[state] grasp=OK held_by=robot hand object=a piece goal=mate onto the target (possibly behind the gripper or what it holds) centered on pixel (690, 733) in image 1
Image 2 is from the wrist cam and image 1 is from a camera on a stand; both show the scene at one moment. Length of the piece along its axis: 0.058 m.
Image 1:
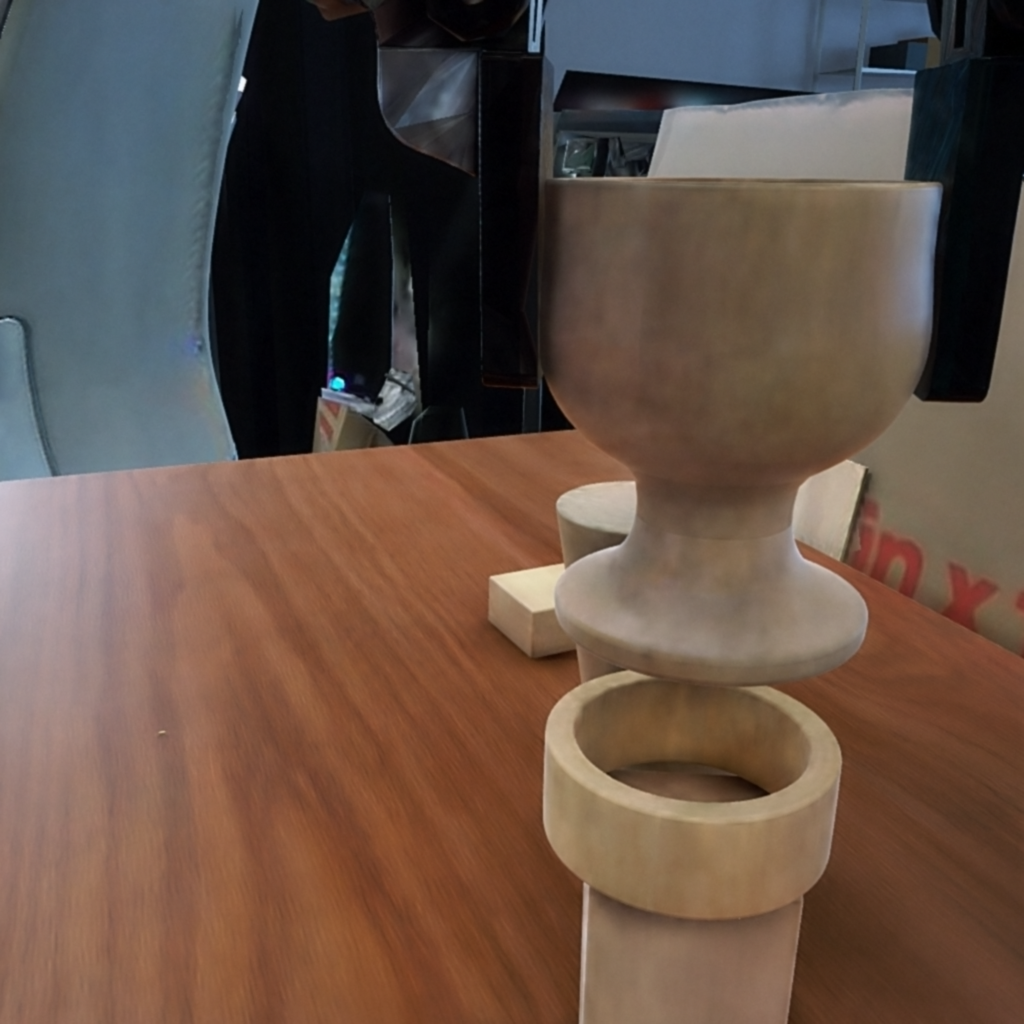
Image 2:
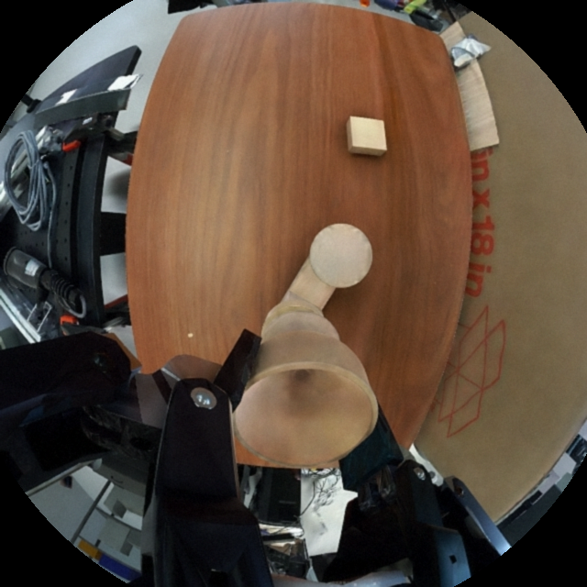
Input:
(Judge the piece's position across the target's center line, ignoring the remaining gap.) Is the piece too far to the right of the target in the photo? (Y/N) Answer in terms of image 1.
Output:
Y
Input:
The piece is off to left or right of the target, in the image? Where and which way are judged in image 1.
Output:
Right
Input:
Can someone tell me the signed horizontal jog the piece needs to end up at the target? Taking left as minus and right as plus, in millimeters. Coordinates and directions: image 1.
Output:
-1 mm
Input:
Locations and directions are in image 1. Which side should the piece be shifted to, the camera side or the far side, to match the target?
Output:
The camera side, 3 mm.
